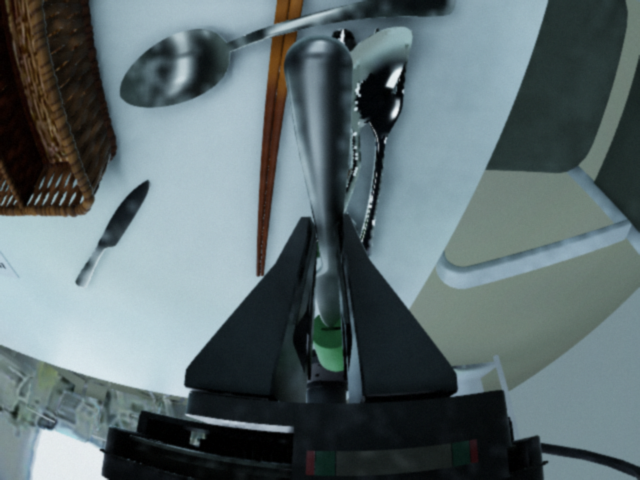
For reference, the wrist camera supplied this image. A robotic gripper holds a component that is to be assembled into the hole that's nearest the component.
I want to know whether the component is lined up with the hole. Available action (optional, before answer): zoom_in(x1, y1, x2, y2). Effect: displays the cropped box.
zoom_in(270, 250, 370, 350)
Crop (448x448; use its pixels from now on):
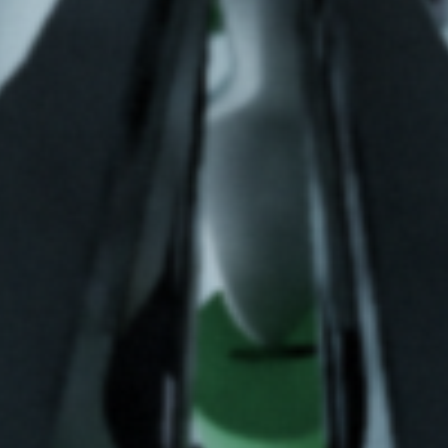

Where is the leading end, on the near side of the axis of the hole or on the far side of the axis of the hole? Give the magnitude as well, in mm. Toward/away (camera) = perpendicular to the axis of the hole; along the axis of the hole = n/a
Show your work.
Leading end at (274, 344), hole at (276, 353)
Gap along the axis ≈ 3.3 mm
Pushed straight in, it lands at (275, 352)
Its miss has a component of 0.5 px to the far side
Scale that way ≈ 4.78 px/mm
Offset = 0.5 / 4.78 = 0.1 mm
Final answer: 0.1 mm to the far side

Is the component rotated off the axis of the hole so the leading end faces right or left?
Left

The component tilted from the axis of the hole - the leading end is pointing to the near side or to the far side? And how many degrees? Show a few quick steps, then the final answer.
If it were straight, the component would be seen about 29° from end-on
It's seen about 16° from end-on
Its back end leans 29 - 16 = 13° to the near side, so its leading end points to the far side
Final answer: 13° to the far side

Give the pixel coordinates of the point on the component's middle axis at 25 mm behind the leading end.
(270, 302)

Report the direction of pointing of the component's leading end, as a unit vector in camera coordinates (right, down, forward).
[0.06, 0.53, 0.85]

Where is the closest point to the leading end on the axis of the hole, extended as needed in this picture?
(275, 344)

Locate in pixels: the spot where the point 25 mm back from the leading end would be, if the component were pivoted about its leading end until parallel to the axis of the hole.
(259, 272)
